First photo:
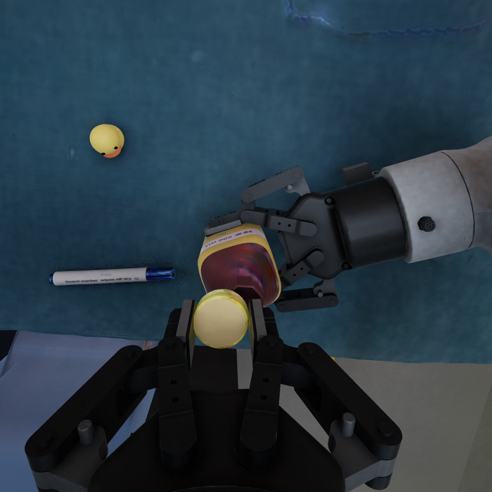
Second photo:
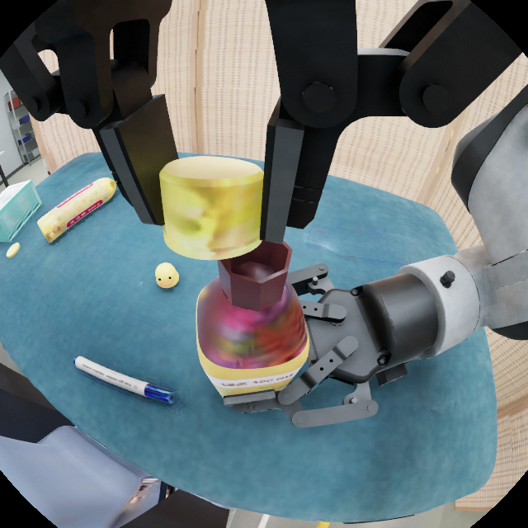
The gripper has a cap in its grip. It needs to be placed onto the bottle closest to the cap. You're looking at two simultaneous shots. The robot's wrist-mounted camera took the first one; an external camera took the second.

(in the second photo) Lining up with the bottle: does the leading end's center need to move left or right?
Right

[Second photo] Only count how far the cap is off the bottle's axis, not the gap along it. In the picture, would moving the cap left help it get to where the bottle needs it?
No

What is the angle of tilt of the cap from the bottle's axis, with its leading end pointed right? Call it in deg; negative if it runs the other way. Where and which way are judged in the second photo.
-3.2

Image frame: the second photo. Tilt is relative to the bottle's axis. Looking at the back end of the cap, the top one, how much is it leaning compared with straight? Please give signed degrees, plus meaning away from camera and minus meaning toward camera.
+11.9°

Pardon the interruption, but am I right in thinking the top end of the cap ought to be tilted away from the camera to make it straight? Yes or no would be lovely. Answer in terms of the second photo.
No

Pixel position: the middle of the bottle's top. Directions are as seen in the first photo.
x=243, y=304

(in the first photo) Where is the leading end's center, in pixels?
x=222, y=314

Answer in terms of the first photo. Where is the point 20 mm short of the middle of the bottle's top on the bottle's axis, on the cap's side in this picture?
x=245, y=317

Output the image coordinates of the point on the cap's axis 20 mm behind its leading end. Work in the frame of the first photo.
x=221, y=321

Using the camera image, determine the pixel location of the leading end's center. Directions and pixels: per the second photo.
x=213, y=232

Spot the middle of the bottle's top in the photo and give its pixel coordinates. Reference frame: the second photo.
x=255, y=252

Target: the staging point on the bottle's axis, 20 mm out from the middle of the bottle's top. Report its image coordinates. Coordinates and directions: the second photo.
x=258, y=206

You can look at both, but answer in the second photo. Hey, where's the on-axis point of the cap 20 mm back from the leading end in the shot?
x=213, y=174

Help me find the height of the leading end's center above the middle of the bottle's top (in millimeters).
9 mm

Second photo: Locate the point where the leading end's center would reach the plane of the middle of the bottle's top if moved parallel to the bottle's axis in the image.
x=215, y=252

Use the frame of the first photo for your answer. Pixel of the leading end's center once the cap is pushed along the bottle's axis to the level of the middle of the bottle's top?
x=222, y=308

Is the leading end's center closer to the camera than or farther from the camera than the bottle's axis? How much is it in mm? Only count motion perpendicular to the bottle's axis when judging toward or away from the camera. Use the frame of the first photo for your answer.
Farther, 3 mm

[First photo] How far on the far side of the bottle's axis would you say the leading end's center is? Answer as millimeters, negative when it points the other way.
3
